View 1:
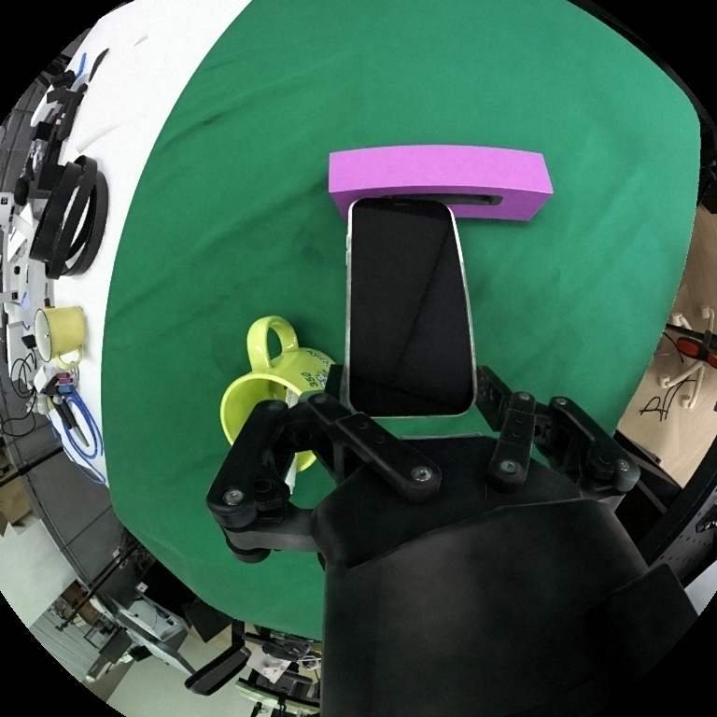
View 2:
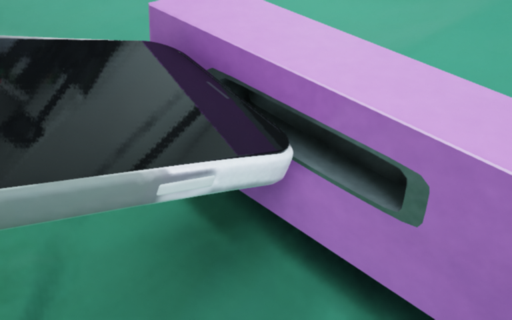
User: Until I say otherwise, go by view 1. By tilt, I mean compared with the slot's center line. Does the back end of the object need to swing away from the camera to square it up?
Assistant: Yes
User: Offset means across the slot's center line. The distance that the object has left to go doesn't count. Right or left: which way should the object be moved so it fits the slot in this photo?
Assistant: right
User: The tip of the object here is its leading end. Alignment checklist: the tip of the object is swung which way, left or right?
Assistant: left
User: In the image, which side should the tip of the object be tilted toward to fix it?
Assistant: Right
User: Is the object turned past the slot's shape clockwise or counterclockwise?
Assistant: clockwise
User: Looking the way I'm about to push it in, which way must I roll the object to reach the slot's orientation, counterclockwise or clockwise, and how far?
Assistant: Counterclockwise, 9°.
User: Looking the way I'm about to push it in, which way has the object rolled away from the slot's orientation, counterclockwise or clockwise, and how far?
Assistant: Clockwise, 9°.
